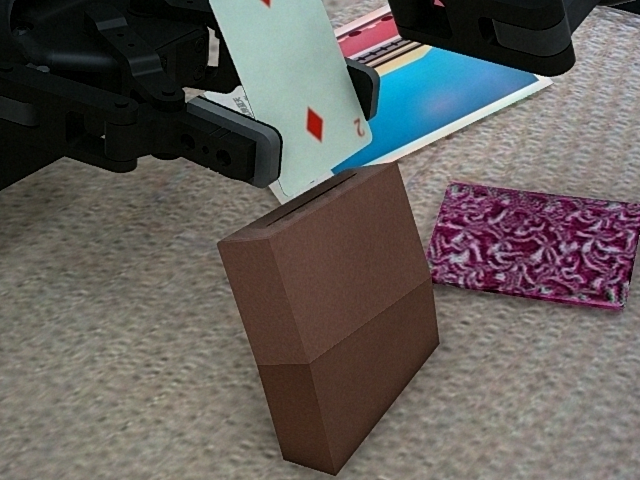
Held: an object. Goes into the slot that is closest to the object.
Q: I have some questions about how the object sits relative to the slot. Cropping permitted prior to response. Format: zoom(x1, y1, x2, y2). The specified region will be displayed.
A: zoom(220, 0, 580, 360)
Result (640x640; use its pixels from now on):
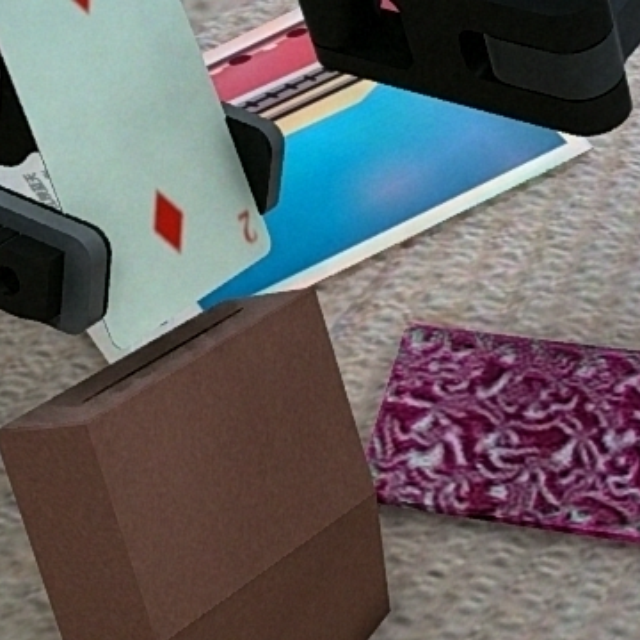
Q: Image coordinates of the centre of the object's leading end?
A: [198, 299]
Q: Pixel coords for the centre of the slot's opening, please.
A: [165, 354]
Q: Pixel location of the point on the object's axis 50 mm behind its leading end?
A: [110, 72]
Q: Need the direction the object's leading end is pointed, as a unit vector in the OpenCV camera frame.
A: [0.36, 0.90, 0.23]
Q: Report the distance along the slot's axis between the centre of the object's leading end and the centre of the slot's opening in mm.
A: 11.0 mm
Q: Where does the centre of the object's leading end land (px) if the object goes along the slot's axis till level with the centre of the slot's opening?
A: [213, 349]
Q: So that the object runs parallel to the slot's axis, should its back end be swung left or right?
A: right
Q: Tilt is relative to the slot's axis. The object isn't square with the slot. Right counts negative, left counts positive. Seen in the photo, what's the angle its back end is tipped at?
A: 4°
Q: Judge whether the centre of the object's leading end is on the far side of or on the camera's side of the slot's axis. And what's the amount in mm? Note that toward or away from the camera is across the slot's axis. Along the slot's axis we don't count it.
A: camera's side, 10.6 mm
